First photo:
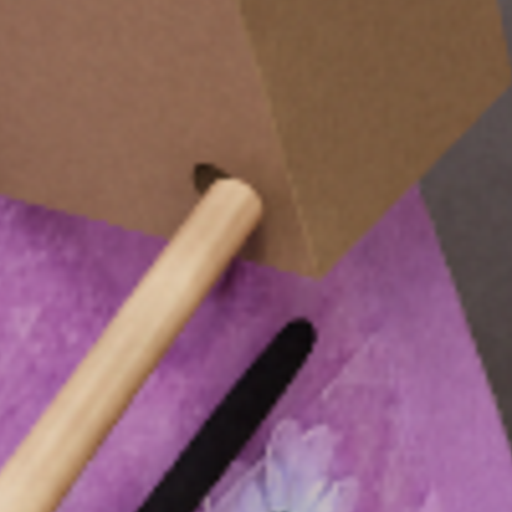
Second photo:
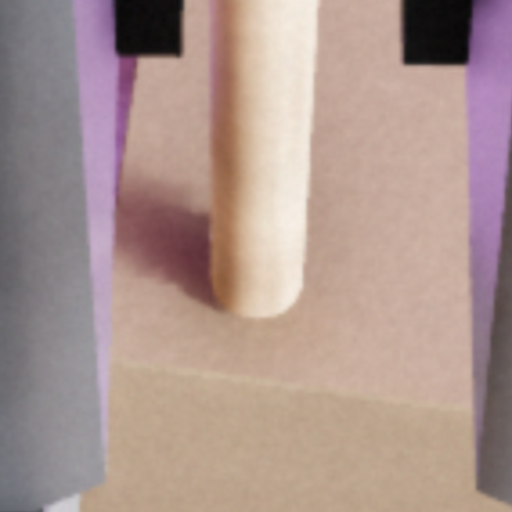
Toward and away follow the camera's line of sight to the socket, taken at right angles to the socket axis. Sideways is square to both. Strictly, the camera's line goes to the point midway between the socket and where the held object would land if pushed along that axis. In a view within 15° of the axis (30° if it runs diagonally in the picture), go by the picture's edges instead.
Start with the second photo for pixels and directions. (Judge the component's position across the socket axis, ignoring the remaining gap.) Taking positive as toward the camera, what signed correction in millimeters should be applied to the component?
-5 mm
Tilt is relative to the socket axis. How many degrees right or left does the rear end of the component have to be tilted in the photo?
3° right.
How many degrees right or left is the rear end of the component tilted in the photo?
3° left.
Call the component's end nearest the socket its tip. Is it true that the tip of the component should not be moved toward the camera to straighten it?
No
